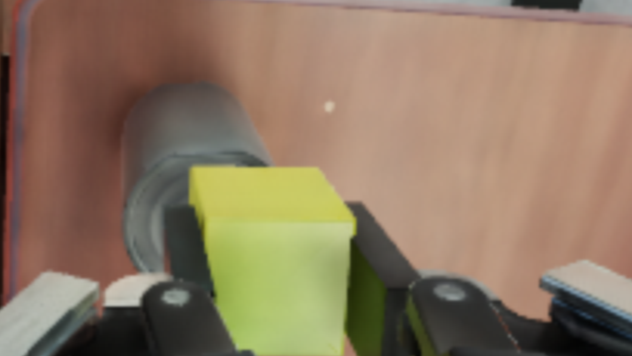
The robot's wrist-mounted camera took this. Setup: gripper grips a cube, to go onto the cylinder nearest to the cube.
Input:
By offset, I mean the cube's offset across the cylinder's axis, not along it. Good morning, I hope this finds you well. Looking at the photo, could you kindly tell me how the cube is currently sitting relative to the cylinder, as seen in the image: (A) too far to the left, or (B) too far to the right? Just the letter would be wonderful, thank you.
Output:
B

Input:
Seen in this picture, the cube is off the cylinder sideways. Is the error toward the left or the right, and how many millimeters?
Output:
Toward the right, 9.5 mm

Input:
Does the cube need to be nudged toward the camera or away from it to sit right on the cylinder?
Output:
Away from it

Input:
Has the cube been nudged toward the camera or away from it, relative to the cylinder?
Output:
Toward it
